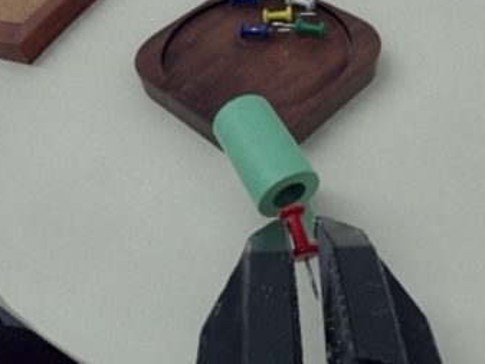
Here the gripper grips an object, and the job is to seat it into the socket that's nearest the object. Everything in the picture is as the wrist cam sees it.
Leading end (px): [291, 209]
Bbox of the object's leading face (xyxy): [277, 202, 304, 216]
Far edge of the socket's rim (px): [294, 203]
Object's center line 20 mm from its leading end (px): [313, 286]
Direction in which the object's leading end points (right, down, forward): [-0.24, -0.90, 0.36]
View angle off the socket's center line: 61°
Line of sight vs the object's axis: 66°

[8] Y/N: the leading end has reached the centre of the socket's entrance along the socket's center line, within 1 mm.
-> No
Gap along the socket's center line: 4.7 mm
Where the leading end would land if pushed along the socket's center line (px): [282, 195]

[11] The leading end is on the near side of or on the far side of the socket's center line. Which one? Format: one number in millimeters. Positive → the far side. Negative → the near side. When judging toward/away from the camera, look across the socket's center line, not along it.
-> -2.0

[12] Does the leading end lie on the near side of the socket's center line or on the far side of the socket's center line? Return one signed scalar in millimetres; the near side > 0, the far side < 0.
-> 2.0

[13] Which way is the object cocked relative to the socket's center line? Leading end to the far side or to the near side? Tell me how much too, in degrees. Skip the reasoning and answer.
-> Near side, 3°

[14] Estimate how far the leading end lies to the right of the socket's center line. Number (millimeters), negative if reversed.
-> -1.5

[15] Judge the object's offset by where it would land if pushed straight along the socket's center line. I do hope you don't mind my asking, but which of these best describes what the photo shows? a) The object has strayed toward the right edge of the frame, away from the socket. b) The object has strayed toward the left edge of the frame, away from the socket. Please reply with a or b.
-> b

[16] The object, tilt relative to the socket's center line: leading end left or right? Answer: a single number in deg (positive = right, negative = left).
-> 13
